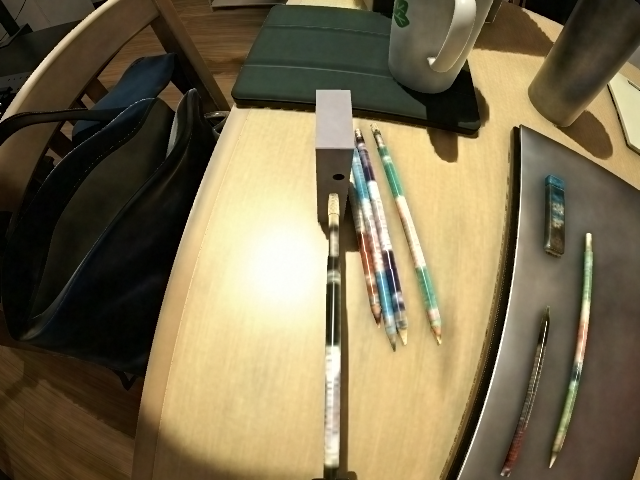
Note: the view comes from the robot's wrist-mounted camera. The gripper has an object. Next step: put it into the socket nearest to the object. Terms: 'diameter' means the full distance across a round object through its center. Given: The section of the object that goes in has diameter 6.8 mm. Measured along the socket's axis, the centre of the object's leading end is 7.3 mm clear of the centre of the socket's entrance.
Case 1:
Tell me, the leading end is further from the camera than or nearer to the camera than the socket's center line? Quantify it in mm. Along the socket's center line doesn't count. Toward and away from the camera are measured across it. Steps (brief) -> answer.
Leading end at [333, 194], socket at [338, 177]
Gap along the axis ≈ 7.3 mm
Pushed straight in, it lands at [333, 184]
Its miss has a component of 7.3 px further from the camera
Scale that way ≈ 0.82 px/mm
Offset = 7.3 / 0.82 = 8.9 mm
Answer: Further, 8.9 mm

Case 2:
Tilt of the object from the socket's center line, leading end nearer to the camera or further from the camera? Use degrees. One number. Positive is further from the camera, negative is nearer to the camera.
7

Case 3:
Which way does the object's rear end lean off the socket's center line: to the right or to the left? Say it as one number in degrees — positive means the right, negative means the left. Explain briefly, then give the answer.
Leading end at [333, 194]
50 mm back along its center line: [333, 271]
If it were straight, that would be at [334, 274]
The difference has a component of 1.0 px to the left
At about 1.81 px/mm, that's 1.0 / 1.81 = 0.6 mm
Its rear end leans asin(0.6 / 50) = 1° that way, so its leading end points to the right
Answer: -1

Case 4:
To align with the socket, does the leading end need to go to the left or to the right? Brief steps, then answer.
Leading end at [333, 194], socket at [338, 177]
Gap along the axis ≈ 7.3 mm
Pushed straight in, it lands at [333, 184]
Its miss has a component of 5.3 px to the left
Scale that way ≈ 1.63 px/mm
Offset = 5.3 / 1.63 = 3.3 mm
Answer: Right

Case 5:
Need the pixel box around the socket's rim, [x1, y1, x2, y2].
[332, 173, 344, 180]

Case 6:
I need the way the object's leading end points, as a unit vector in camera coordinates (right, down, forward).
[0.02, -0.89, 0.45]

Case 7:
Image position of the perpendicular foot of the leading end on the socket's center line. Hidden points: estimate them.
[338, 187]
